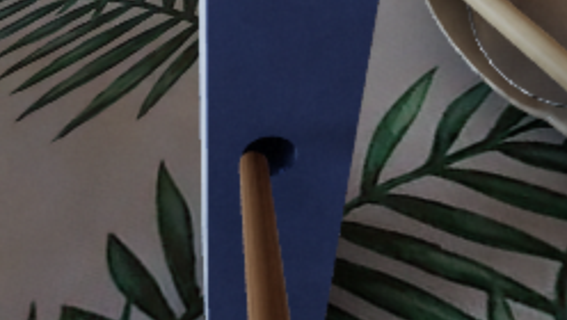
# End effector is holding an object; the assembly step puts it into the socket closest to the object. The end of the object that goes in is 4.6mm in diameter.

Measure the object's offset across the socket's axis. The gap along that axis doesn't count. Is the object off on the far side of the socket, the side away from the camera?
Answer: No
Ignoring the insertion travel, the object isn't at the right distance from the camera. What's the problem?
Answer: It's too close to the camera.
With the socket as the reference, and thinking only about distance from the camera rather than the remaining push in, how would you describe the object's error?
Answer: Closer to the camera than the target
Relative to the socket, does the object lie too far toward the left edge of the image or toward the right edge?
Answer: It lies too far toward the left edge.
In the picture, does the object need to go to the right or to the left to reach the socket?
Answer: It needs to go to the right.
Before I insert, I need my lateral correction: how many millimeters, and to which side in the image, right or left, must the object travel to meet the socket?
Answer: 2.2 mm, right
